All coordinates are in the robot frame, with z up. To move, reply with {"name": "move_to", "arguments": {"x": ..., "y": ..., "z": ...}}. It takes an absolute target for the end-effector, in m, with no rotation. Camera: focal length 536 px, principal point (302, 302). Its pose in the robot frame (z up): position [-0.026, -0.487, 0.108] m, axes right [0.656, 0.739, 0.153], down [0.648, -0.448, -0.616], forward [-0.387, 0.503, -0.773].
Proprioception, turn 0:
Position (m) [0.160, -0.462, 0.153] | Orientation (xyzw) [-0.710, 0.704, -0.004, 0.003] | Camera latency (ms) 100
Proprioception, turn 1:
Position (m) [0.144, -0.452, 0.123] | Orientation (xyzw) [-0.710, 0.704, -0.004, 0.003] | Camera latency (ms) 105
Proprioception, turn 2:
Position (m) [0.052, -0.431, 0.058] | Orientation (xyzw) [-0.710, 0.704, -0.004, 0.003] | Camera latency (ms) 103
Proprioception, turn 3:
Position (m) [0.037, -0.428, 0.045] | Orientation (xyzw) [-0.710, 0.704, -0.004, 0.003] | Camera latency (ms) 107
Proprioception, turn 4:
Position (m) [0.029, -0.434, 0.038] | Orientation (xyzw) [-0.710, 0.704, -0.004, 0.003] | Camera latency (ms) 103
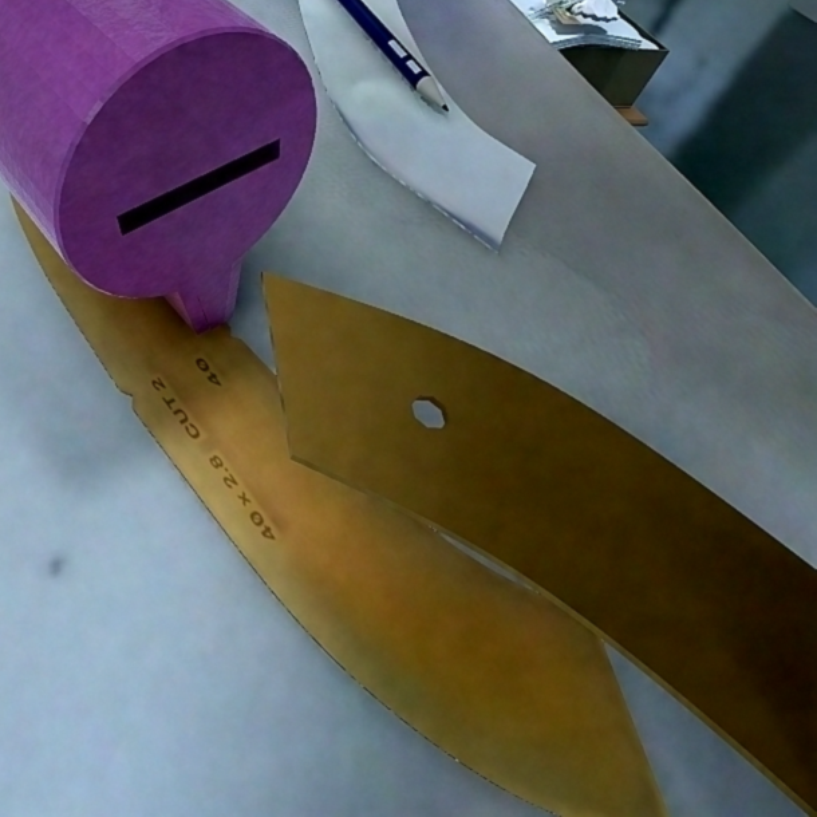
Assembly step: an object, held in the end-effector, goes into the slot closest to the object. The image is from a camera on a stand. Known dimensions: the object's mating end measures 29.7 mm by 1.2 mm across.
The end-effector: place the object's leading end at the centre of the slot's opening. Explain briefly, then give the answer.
Now at [0.029, -0.434, 0.038]
Move by [-0.022, 0.006, -0.002]
x: 0.029 - 0.022 = 0.007
y: -0.434 + 0.006 = -0.428
z: 0.038 - 0.002 = 0.036
=> {"name": "move_to", "arguments": {"x": 0.007, "y": -0.428, "z": 0.036}}
